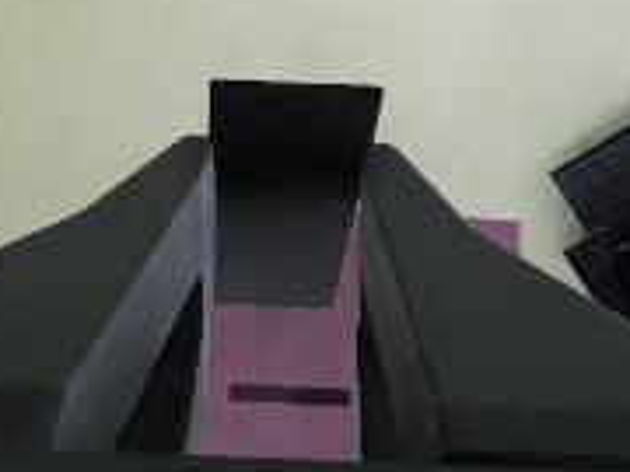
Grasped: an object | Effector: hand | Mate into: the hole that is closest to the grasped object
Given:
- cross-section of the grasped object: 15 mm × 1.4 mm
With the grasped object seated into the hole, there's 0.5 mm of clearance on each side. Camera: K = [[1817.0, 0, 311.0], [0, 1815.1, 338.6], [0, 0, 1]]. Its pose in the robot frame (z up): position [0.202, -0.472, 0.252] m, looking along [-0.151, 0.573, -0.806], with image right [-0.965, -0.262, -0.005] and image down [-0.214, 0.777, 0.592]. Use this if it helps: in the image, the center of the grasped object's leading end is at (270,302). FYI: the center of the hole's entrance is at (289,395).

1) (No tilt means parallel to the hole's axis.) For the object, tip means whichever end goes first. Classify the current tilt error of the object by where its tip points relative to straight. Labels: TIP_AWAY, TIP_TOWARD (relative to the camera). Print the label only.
TIP_AWAY
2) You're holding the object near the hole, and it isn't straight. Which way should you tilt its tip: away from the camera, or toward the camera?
toward
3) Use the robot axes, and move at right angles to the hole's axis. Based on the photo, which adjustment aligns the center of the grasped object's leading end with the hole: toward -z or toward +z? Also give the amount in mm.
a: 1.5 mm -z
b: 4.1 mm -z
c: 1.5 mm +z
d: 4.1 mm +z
a
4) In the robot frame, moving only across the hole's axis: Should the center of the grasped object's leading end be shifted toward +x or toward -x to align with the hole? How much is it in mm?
3.4 mm -x
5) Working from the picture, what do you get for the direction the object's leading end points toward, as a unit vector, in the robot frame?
[-0.15, 0.79, -0.59]
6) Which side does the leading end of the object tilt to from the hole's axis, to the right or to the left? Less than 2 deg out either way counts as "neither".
neither
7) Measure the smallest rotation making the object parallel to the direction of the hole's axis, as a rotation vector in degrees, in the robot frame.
[8, 2, 0]
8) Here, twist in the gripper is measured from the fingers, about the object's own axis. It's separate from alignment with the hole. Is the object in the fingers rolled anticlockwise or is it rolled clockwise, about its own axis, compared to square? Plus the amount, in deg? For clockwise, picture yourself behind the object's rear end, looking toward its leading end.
1 deg anticlockwise
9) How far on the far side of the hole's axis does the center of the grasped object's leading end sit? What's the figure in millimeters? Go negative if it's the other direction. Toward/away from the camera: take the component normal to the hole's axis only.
-1.8
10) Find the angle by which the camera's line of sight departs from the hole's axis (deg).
24
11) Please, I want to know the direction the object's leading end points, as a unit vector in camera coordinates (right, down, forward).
[-0.06, 0.30, 0.95]
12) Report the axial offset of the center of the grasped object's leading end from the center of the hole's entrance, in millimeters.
30.2
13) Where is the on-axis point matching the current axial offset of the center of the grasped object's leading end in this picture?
(302,291)
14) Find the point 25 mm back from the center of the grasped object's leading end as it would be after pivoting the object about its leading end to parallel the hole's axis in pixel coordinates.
(279,194)
